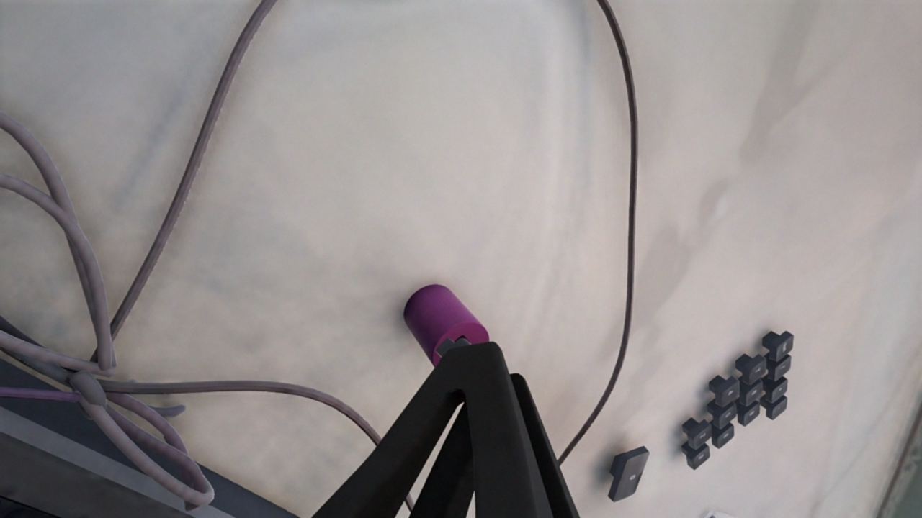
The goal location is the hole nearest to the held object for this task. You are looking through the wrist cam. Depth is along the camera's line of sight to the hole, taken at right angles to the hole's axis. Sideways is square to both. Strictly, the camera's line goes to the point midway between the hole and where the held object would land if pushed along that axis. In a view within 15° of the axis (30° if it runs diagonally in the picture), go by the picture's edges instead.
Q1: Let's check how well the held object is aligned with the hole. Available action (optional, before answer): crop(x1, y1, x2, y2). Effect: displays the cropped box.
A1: crop(370, 290, 490, 410)
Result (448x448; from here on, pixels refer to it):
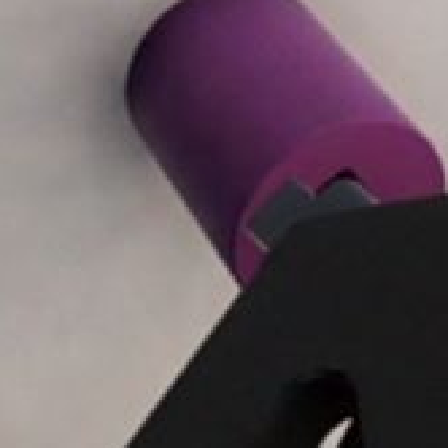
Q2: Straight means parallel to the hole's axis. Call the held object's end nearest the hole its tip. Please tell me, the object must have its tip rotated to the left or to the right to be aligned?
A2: To the right.
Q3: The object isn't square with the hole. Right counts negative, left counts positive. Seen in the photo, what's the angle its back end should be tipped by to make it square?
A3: 9°
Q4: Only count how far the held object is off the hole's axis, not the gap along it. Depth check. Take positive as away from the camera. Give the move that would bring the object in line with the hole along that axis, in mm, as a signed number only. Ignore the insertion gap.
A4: +9.0
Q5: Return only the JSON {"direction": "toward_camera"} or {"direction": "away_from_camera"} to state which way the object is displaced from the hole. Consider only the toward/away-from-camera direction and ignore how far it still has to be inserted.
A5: {"direction": "toward_camera"}
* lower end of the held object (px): [293, 229]
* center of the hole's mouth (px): [343, 223]
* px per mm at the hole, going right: 11.9
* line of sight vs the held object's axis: 44°
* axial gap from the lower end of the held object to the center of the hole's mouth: 6.2 mm
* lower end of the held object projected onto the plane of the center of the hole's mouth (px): [261, 186]
